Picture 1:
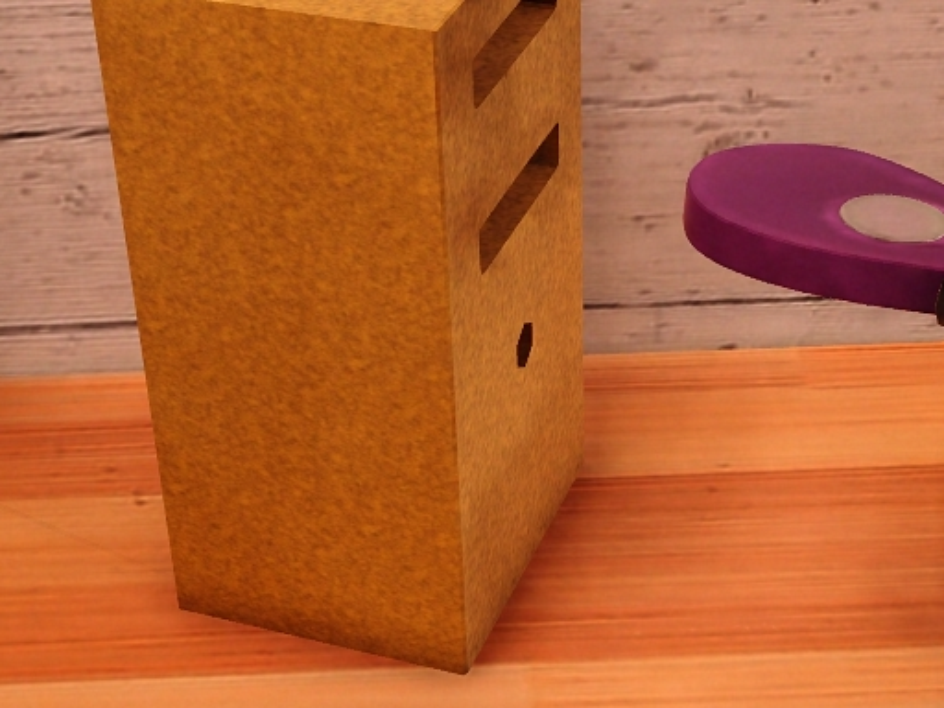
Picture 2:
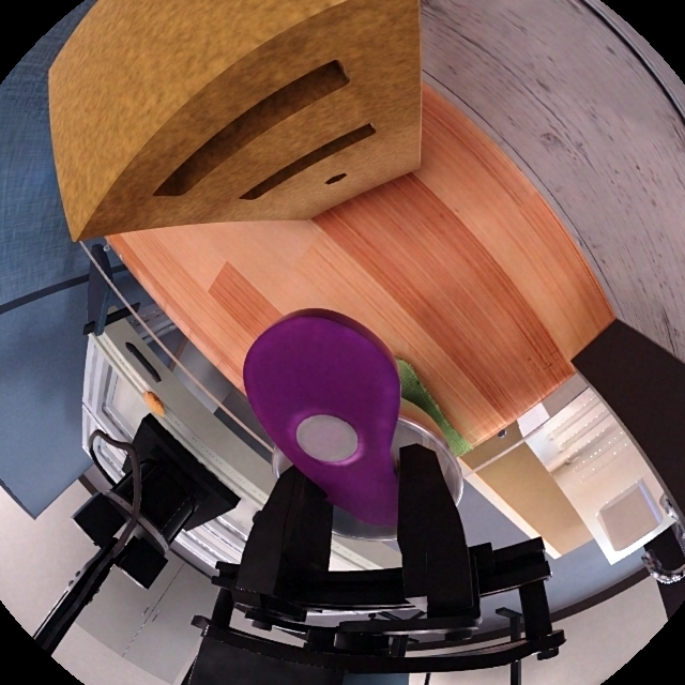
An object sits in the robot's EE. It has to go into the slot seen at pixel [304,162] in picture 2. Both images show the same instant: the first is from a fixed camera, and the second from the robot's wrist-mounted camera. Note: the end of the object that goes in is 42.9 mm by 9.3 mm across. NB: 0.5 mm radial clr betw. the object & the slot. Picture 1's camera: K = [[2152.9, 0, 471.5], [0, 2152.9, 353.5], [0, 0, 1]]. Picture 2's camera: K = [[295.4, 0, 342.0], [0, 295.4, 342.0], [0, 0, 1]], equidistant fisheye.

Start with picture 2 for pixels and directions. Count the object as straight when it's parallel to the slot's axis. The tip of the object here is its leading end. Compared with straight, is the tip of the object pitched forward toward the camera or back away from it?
The tip is pitched forward toward the camera.

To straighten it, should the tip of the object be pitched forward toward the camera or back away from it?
The tip should be pitched back away from the camera.

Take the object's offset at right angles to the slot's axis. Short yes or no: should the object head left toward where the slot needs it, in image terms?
No

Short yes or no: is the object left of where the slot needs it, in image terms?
Yes

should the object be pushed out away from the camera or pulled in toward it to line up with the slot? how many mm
pushed out away from the camera, 9.8 mm

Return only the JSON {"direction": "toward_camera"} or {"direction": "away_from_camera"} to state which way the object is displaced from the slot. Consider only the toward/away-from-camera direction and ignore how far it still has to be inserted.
{"direction": "toward_camera"}
